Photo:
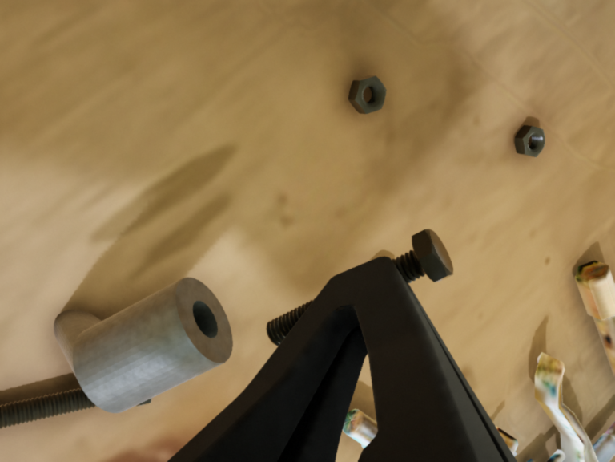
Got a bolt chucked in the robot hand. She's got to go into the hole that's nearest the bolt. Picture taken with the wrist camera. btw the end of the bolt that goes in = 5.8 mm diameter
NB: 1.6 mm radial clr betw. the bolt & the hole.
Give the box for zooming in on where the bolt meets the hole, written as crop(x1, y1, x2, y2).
crop(150, 250, 350, 450)
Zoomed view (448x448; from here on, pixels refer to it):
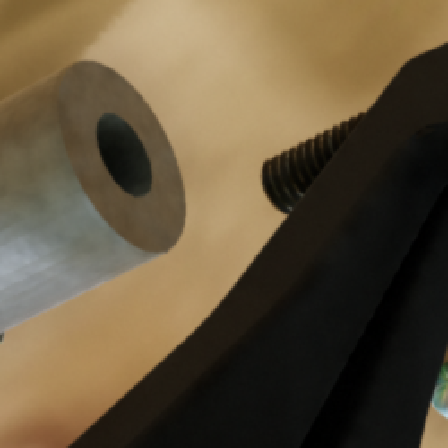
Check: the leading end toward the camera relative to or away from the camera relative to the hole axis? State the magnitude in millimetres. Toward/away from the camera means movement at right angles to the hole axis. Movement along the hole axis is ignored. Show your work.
Leading end at (276, 188), hole at (124, 154)
Gap along the axis ≈ 13.1 mm
Pushed straight in, it lands at (166, 241)
Its miss has a component of 0.9 px away from the camera
Scale that way ≈ 4.78 px/mm
Offset = 0.9 / 4.78 = 0.2 mm
Final answer: 0.2 mm away
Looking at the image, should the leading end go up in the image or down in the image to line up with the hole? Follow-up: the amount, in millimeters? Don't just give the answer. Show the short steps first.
Leading end at (276, 188), hole at (124, 154)
Gap along the axis ≈ 13.1 mm
Pushed straight in, it lands at (166, 241)
Its miss has a component of 96.6 px down in the image
Scale that way ≈ 10.13 px/mm
Offset = 96.6 / 10.13 = 9.5 mm
Final answer: 9.5 mm up
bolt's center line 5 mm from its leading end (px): (318, 167)
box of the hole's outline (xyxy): [95, 113, 152, 197]
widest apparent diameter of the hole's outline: 92 px
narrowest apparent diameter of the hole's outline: 43 px
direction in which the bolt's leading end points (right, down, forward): [-0.82, 0.45, 0.35]
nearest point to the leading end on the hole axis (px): (232, 99)
